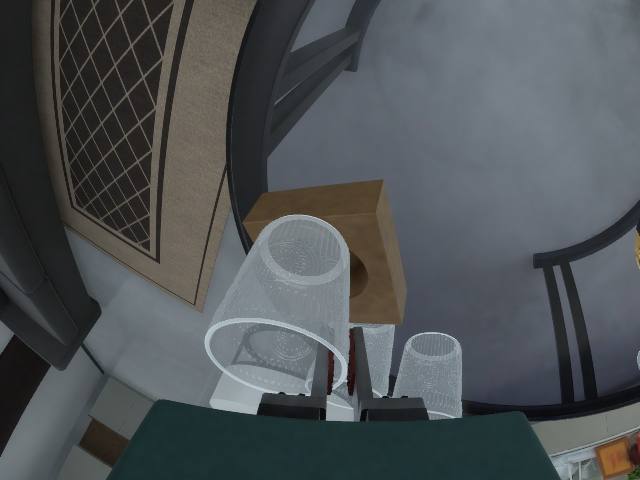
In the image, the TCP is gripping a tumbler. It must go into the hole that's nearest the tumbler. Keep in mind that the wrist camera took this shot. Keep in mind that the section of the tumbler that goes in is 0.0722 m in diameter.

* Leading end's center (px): (303, 249)
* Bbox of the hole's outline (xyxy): [279, 238, 368, 300]
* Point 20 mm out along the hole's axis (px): (315, 291)
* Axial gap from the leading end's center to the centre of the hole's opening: 5.0 mm
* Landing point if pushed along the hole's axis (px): (305, 245)
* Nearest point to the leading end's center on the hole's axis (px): (321, 276)
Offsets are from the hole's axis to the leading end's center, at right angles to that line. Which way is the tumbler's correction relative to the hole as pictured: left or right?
Right
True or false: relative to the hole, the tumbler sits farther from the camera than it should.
False
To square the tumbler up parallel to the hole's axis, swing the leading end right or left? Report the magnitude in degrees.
6.5° right
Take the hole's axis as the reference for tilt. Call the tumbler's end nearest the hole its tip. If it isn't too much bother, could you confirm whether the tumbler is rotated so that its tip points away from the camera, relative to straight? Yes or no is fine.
Yes
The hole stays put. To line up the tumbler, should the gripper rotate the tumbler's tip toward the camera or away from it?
Rotate the tip 7.9° toward the camera.
